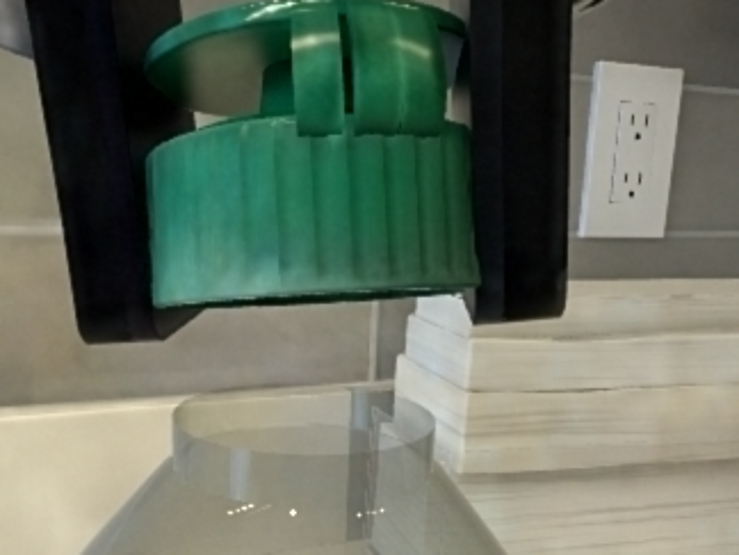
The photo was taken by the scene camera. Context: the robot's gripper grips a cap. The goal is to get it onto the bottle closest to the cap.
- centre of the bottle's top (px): (303,459)
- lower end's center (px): (323,299)
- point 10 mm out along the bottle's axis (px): (306,350)
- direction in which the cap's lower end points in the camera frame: [0.06, 1.00, 0.06]
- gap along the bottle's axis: 14.3 mm
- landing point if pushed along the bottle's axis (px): (318,454)
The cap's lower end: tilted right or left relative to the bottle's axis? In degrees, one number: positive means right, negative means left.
4.8
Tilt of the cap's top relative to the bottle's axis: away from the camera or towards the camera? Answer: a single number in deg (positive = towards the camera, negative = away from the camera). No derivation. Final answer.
-9.4
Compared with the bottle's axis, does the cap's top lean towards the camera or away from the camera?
away
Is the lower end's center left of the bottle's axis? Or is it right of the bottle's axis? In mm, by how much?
right, 1.4 mm
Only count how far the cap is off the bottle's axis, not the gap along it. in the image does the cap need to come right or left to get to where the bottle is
left
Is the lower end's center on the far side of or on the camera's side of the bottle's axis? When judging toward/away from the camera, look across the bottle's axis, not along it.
far side
